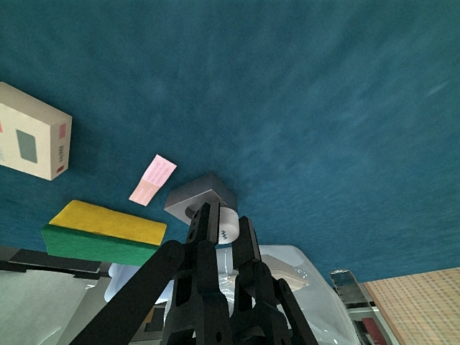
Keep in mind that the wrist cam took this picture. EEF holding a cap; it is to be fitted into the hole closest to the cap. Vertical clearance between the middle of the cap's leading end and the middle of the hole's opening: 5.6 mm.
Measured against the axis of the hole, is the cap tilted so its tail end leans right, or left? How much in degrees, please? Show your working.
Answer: Leading end at (221, 218)
10 mm back along its center line: (221, 228)
If it were straight, that would be at (221, 228)
The difference has a component of 0.4 px left
At about 1.15 px/mm, that's 0.4 / 1.15 = 0.3 mm
Its tail end leans asin(0.3 / 10) = 2° that way, so its leading end points right
Answer: 2 deg left

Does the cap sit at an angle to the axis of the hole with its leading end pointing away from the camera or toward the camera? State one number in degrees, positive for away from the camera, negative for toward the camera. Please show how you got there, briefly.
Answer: Leading end at (221, 218)
10 mm back along its center line: (221, 228)
If it were straight, that would be at (221, 228)
The difference has a component of 0.7 px toward the camera
At about 0.55 px/mm, that's 0.7 / 0.55 = 1.3 mm
Its tail end leans asin(1.3 / 10) = 7° that way, so its leading end points away from the camera
Answer: 7
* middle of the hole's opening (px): (202, 213)
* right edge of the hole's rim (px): (219, 214)
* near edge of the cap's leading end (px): (223, 207)
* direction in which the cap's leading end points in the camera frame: [-0.01, -0.56, 0.83]
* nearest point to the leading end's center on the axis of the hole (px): (201, 218)
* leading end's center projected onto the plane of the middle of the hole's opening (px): (221, 212)
